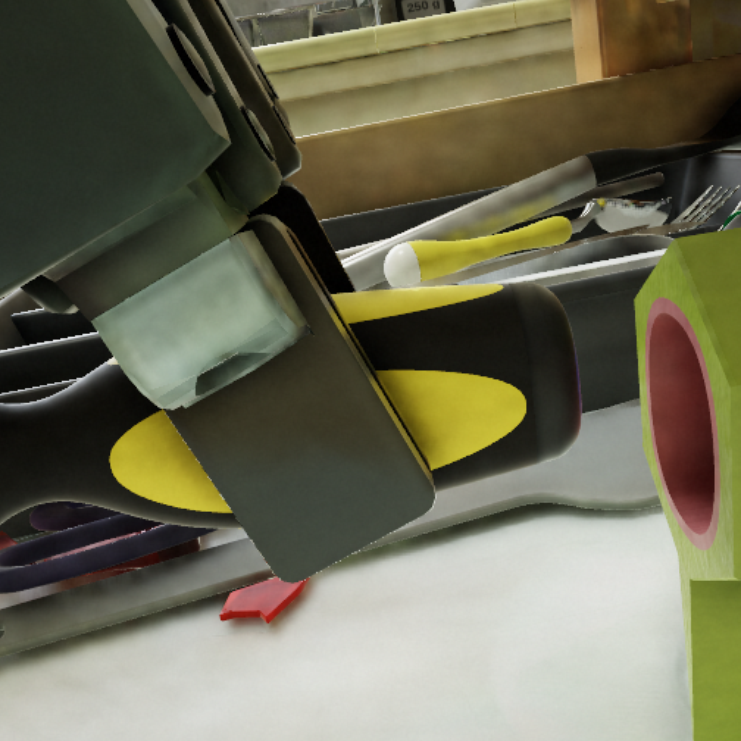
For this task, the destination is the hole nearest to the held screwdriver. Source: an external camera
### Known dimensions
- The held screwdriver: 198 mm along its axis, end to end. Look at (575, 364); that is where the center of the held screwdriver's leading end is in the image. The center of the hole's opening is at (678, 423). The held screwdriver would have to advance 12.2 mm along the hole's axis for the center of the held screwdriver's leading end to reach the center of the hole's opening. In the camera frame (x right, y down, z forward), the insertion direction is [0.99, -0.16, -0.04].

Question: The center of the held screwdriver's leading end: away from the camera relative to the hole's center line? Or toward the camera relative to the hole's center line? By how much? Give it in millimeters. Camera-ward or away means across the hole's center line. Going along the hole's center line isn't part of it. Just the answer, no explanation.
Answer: 0 mm

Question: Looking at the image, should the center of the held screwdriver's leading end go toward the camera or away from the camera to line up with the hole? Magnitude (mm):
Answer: 0 mm

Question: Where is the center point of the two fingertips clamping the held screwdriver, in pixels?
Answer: (363, 483)

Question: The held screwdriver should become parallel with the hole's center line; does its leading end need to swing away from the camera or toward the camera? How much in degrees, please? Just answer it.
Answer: away, 1 degree

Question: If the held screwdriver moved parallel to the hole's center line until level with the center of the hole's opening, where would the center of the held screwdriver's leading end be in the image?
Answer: (668, 349)

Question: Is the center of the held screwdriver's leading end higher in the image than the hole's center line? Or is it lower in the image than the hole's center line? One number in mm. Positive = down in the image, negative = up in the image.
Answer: -10

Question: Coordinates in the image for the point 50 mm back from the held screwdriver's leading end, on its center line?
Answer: (201, 426)
